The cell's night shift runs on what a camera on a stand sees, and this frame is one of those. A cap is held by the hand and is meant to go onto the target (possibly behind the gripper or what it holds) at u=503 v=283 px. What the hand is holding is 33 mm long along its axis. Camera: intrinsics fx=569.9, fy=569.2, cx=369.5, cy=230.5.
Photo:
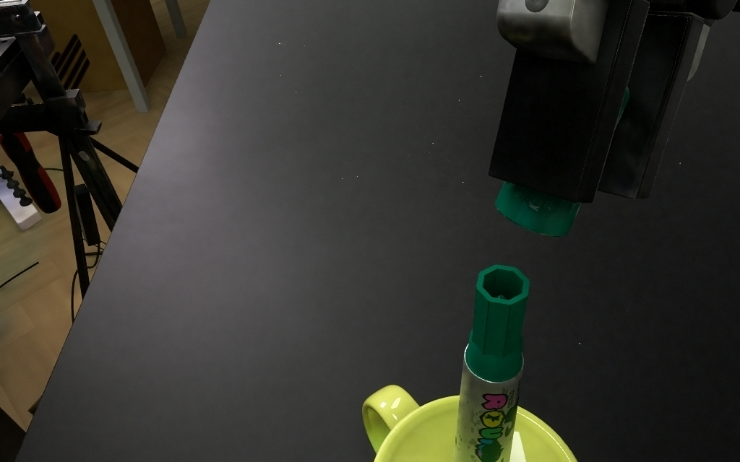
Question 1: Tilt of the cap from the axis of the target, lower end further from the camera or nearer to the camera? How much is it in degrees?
Nearer, 22 deg
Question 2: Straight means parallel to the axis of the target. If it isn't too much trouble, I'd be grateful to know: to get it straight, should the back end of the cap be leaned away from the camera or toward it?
Toward
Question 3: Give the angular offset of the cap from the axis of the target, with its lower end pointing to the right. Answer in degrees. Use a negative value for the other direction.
-15
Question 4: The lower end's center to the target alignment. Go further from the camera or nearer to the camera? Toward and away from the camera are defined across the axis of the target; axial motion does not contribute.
Nearer
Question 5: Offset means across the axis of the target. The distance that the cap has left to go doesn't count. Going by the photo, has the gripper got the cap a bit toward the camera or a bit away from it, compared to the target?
A bit away from the camera, 4.4 mm.
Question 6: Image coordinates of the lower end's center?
(530, 217)
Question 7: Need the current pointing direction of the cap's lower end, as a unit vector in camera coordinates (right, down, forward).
[-0.29, 0.86, 0.43]
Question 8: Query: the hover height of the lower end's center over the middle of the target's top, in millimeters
18.5 mm
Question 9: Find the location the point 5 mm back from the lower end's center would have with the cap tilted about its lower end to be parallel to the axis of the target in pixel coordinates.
(533, 200)
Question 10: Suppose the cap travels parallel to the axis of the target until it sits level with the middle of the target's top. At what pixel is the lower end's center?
(522, 273)
